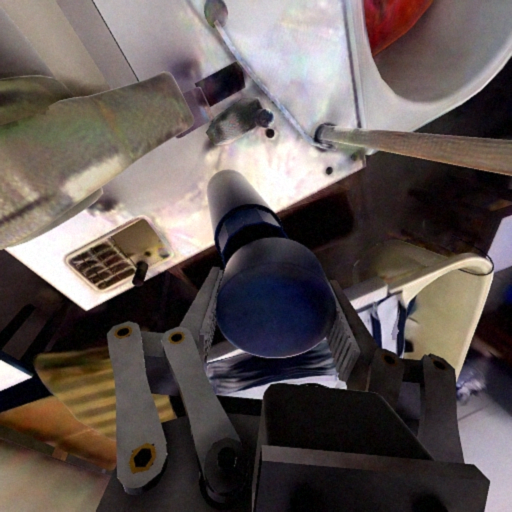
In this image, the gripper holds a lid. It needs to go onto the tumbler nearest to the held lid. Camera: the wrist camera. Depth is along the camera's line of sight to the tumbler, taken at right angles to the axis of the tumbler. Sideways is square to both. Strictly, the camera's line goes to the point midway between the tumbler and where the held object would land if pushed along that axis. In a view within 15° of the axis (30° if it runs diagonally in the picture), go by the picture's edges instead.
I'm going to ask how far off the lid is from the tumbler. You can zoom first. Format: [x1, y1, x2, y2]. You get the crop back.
[170, 190, 350, 370]
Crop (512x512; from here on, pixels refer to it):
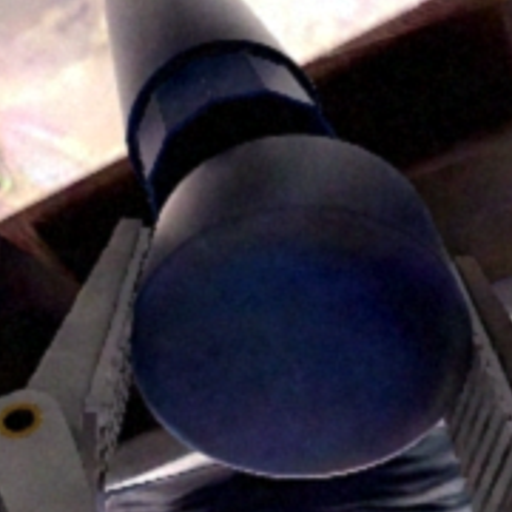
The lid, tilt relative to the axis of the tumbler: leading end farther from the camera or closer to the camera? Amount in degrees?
9° farther
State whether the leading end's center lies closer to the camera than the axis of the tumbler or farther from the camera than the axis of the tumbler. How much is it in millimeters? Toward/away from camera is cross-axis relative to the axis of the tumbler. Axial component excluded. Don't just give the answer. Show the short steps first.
Leading end at [293, 263], tumbler at [248, 184]
Gap along the axis ≈ 43.1 mm
Pushed straight on, it lands at [250, 173]
Its miss has a component of 9.0 px closer to the camera
Scale that way ≈ 2.87 px/mm
Offset = 9.0 / 2.87 = 3.1 mm
Answer: 3.1 mm closer
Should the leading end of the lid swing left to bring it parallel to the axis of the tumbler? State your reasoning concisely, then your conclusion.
Leading end at [293, 263]
30 mm back along its center line: [298, 350]
If it were straight, that would be at [336, 355]
The difference has a component of 32.6 px left
At about 5.12 px/mm, that's 32.6 / 5.12 = 6.4 mm
Its back end leans asin(6.4 / 30) = 12° that way, so its leading end points right
Answer: Yes
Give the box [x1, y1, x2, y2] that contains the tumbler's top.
[146, 89, 343, 265]
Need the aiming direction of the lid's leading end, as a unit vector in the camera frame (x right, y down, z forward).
[0.03, -0.46, 0.89]
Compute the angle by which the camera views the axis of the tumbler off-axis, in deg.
34
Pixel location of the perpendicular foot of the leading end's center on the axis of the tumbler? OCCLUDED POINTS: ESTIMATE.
[290, 275]
